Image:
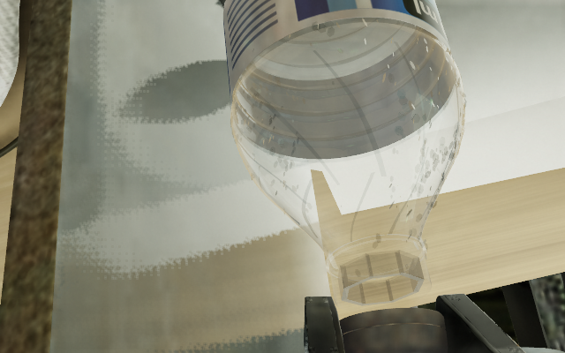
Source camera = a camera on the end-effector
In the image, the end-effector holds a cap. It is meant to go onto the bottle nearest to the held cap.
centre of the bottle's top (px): [382, 290]
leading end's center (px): [388, 321]
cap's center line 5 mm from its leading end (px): [390, 342]
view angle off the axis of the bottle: 70 degrees
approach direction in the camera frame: [-0.12, -0.85, 0.51]
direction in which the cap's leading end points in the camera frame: [-0.06, -0.90, 0.43]
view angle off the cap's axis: 77 degrees
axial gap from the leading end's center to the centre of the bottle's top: 0.0075 m
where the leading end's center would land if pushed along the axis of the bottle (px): [382, 292]
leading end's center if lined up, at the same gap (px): [388, 319]
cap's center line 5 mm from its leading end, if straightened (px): [392, 341]
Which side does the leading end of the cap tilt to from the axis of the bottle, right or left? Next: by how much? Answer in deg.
right, 4 degrees
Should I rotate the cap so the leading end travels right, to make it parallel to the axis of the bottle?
no
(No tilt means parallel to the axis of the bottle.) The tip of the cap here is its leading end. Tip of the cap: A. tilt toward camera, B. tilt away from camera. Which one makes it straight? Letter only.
B
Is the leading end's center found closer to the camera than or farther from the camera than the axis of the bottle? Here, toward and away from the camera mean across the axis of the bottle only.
farther
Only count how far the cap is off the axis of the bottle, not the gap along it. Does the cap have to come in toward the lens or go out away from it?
in
